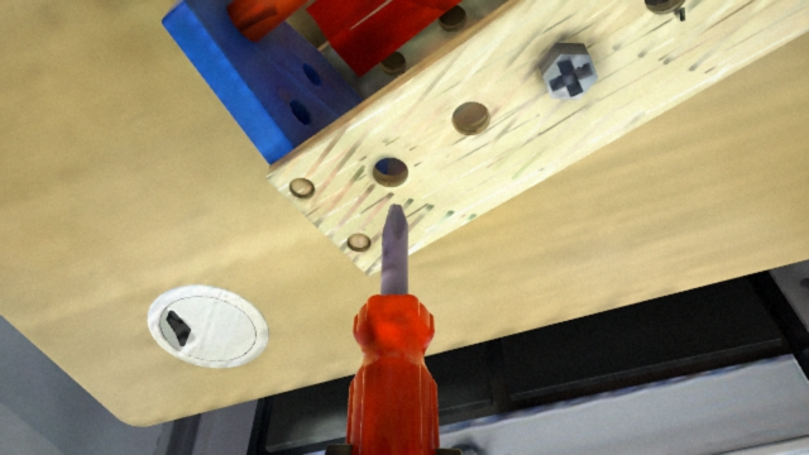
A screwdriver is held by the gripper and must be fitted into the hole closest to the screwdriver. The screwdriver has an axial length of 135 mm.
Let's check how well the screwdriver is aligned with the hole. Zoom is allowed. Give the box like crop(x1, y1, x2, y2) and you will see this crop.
crop(320, 140, 470, 290)
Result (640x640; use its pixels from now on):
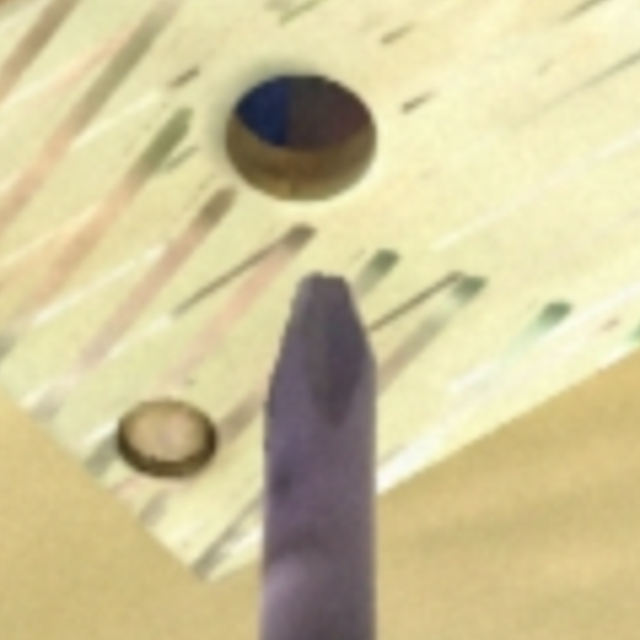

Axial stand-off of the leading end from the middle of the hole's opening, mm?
24 mm

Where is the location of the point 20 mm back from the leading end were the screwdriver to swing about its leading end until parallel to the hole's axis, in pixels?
(319, 429)

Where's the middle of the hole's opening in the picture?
(301, 139)

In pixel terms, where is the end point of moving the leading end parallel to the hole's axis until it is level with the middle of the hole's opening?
(326, 140)

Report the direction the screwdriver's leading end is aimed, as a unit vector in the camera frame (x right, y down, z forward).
[0.00, -0.67, 0.74]

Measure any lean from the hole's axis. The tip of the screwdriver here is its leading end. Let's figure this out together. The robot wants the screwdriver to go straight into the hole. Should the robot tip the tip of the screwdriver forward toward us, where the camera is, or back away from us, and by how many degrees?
Back away from us, 3 degrees.

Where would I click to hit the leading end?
(323, 287)

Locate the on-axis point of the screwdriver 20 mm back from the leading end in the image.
(320, 440)

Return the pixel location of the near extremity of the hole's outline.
(303, 75)
